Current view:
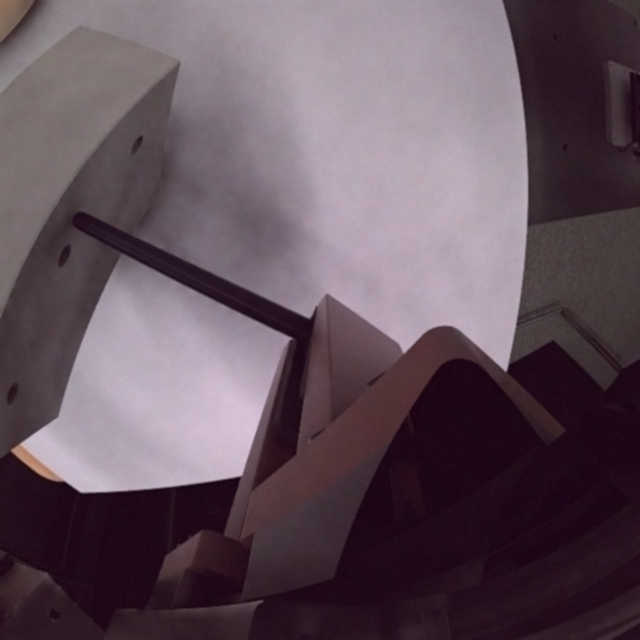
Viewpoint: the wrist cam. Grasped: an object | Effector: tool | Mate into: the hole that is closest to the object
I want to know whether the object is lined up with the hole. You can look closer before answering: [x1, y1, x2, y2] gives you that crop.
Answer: [20, 160, 200, 340]
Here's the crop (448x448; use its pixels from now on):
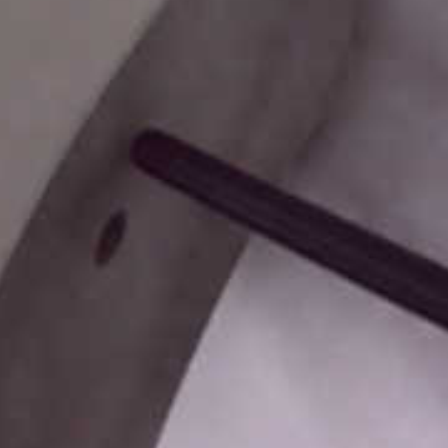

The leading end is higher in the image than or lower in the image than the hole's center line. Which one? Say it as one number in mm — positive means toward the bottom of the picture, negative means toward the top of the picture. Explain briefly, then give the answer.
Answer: Leading end at (134, 142), hole at (111, 238)
Gap along the axis ≈ 0.3 mm
Pushed straight in, it lands at (131, 140)
Its miss has a component of 95.8 px toward the top of the picture
Scale that way ≈ 10.68 px/mm
Offset = 95.8 / 10.68 = 9.0 mm
Answer: -9.0

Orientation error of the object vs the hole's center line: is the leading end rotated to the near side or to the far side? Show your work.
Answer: If it were straight, the object would be seen about 66° from end-on
It's seen about 69° from end-on
Its back end leans 69 - 66 = 3° to the far side, so its leading end points to the near side
Answer: Near side

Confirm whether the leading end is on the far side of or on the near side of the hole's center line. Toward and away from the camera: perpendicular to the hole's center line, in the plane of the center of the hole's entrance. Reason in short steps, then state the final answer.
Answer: Leading end at (134, 142), hole at (111, 238)
Gap along the axis ≈ 0.3 mm
Pushed straight in, it lands at (131, 140)
Its miss has a component of 23.5 px to the near side
Scale that way ≈ 3.77 px/mm
Offset = 23.5 / 3.77 = 6.2 mm
Answer: Near side
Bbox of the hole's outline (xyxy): [95, 209, 127, 267]
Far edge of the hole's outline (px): (121, 241)
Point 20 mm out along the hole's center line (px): (275, 319)
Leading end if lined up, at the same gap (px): (114, 239)
